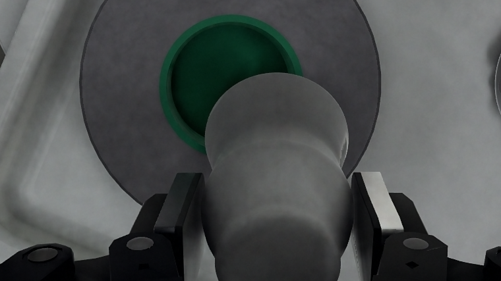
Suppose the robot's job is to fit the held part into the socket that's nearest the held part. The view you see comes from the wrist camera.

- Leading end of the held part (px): [276, 139]
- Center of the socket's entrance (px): [231, 87]
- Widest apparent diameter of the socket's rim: 131 px
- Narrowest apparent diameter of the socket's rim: 130 px
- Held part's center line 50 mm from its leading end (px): [277, 224]
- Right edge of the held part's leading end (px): [347, 141]
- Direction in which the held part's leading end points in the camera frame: [0.04, -0.41, 0.91]

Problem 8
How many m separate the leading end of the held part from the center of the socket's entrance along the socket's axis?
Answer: Can't tell exactly when looking along the axis: about 0.0180 to 0.0420 m. A look from the side would help.
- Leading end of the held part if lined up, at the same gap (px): [233, 92]
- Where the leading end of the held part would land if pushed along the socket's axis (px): [269, 129]

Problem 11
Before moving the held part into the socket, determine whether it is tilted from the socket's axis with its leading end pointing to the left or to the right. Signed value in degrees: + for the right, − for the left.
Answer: 5

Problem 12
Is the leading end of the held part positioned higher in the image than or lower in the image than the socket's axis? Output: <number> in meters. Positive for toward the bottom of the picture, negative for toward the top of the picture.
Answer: 0.0149

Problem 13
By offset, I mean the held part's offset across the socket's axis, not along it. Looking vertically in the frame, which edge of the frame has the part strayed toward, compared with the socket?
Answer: The bottom edge

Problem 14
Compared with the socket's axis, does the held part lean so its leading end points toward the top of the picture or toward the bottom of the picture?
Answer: Up

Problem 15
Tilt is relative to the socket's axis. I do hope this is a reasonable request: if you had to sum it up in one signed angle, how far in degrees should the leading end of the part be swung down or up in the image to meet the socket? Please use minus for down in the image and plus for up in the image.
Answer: -17°

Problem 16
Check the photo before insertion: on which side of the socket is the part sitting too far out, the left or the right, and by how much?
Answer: The right, 13.3 mm

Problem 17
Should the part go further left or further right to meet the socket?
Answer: left
